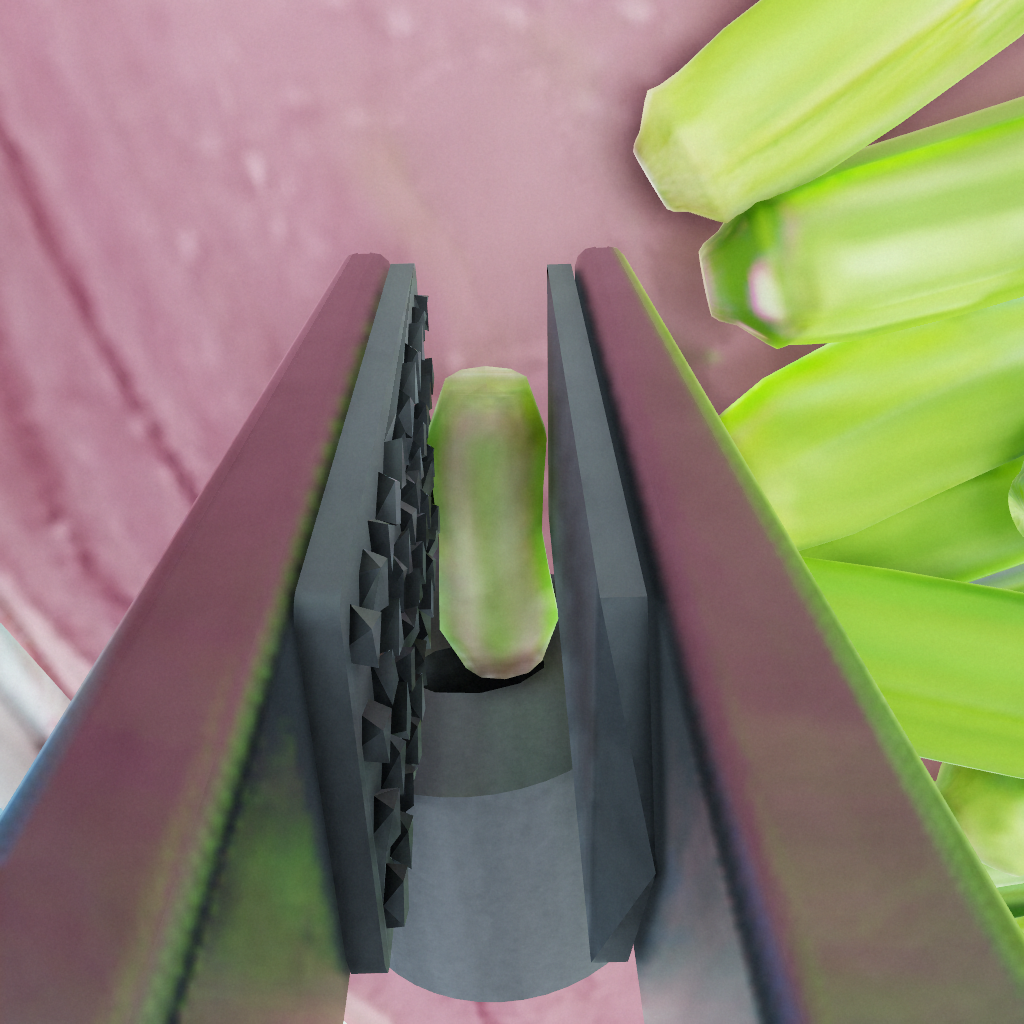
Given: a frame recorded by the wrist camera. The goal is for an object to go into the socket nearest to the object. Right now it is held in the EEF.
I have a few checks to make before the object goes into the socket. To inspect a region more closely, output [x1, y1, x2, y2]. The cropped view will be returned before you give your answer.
[230, 100, 830, 700]
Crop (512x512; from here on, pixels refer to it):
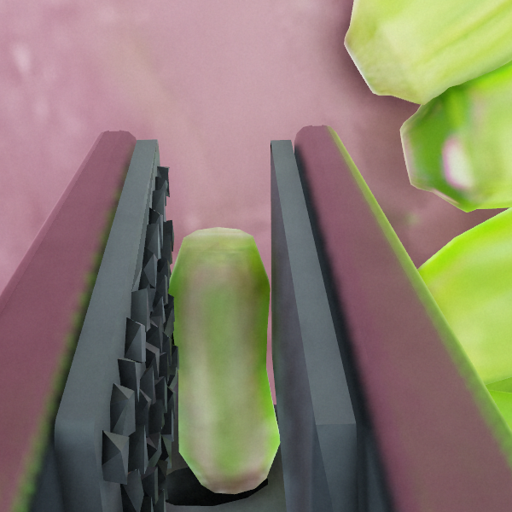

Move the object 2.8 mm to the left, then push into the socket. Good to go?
Not yet. Swing the object's back end 5° further from the camera, pivoting on its leading end. Then make that move, and guide it straight in.

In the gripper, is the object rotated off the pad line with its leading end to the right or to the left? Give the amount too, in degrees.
4° right
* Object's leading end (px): [233, 476]
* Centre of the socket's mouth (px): [210, 483]
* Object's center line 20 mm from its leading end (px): [216, 338]
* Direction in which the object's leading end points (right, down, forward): [0.08, 0.80, 0.59]
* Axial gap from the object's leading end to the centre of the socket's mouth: 1.1 mm
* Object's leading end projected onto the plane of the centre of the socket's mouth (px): [234, 483]
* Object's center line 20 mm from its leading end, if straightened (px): [215, 329]
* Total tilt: 5°
